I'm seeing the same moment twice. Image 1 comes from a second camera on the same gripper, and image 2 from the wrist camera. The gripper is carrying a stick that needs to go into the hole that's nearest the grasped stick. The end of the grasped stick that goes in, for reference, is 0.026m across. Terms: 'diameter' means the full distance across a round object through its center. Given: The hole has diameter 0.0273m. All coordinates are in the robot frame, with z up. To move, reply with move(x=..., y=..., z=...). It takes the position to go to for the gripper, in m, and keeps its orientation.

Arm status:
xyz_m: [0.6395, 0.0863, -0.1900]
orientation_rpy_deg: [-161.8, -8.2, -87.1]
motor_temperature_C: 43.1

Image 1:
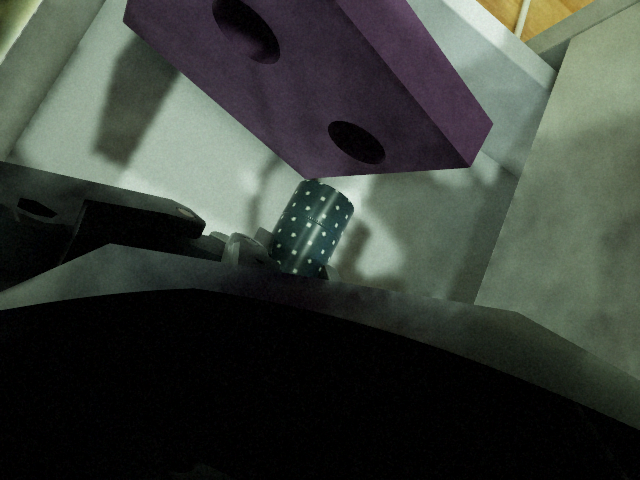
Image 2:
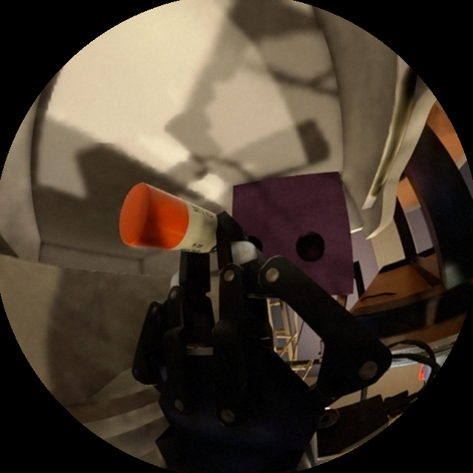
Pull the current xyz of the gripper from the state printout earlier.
[0.6395, 0.0863, -0.1900]
